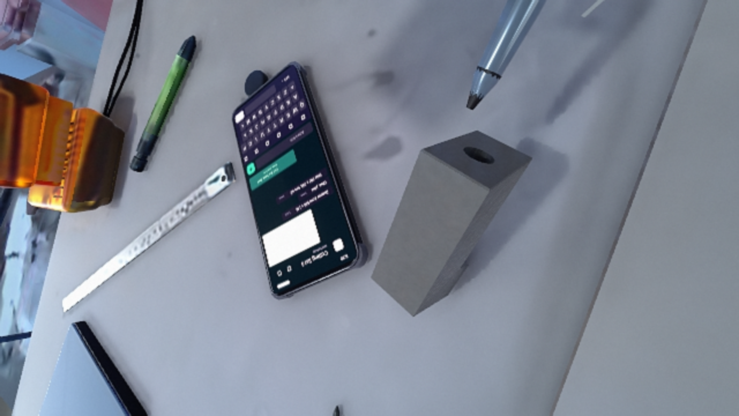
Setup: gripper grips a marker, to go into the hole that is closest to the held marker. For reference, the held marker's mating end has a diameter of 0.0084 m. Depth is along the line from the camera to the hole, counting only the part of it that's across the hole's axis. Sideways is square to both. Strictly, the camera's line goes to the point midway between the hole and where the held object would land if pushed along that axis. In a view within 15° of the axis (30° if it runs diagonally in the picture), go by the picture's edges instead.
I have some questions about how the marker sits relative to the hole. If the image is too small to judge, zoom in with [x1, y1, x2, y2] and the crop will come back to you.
[360, 0, 580, 220]
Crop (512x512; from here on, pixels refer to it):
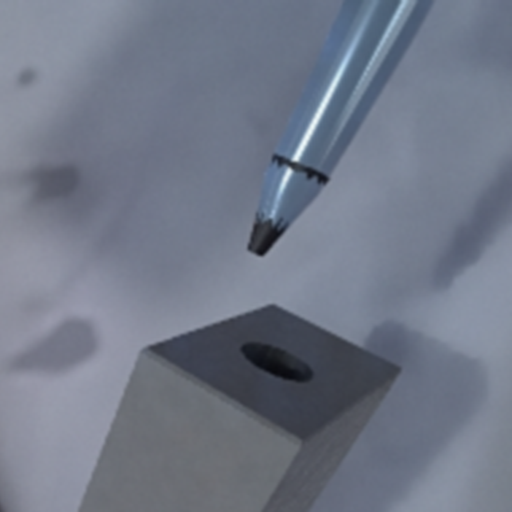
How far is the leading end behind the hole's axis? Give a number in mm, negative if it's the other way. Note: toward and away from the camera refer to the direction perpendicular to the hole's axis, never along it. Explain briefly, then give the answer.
Leading end at (255, 253), hole at (277, 361)
Gap along the axis ≈ 10.7 mm
Pushed straight in, it lands at (219, 331)
Its miss has a component of 5.2 px away from the viewer
Scale that way ≈ 2.67 px/mm
Offset = 5.2 / 2.67 = 1.9 mm
=> 1.9
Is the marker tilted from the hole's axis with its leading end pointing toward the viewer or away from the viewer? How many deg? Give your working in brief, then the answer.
If it were straight, the marker would be seen about 77° from end-on
It's seen about 88° from end-on
Its tail end leans 88 - 77 = 11° away from the viewer, so its leading end points toward the viewer
=> Toward, 11°
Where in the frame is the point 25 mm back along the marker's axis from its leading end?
(375, 26)
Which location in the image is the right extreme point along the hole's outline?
(314, 376)
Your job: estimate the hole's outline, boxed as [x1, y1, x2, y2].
[240, 342, 313, 381]
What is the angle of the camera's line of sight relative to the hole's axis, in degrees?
70°
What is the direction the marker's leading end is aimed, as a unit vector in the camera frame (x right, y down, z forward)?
[-0.36, 0.82, 0.45]
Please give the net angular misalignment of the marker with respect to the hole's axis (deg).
11°
